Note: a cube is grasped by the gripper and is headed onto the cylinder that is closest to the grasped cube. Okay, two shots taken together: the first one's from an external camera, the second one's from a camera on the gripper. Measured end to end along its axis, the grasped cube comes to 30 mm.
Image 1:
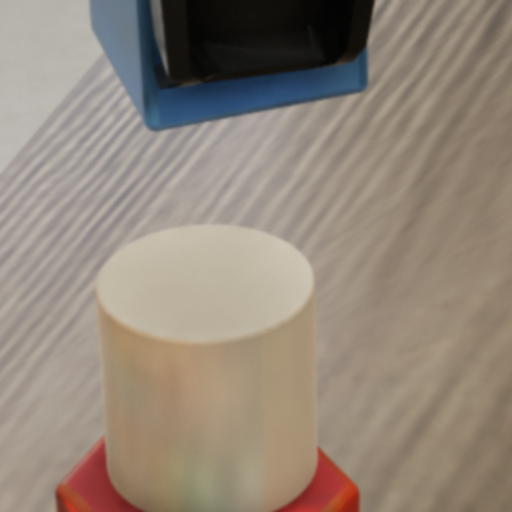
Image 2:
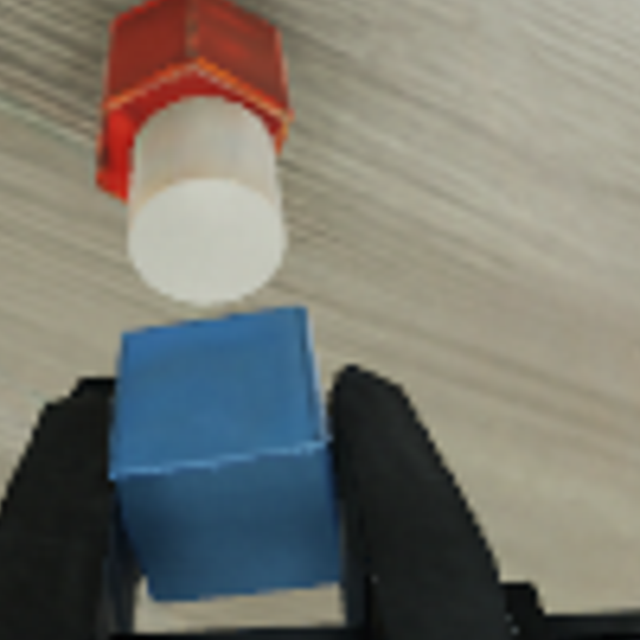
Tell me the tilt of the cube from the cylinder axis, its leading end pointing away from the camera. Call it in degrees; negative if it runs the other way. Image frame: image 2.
1
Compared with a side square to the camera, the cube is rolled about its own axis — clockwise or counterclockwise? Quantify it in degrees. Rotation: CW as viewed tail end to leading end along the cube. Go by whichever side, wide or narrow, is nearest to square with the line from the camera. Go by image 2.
9° counterclockwise
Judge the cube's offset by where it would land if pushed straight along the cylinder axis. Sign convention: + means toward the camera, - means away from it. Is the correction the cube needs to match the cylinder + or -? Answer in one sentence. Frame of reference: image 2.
The correction is +.
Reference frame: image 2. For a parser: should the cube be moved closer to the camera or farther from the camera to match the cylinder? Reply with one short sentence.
It should be moved closer to the camera.
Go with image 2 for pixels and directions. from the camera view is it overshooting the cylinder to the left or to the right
to the right
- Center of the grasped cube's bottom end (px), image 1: (227, 61)
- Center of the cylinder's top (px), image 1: (204, 279)
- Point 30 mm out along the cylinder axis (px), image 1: (196, 76)
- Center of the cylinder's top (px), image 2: (206, 245)
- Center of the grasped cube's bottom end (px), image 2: (227, 381)
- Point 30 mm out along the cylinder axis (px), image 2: (211, 360)
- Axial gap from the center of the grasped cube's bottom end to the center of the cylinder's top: 30.5 mm
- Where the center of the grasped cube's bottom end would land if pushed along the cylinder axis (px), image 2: (220, 263)
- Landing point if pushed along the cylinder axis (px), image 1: (234, 266)
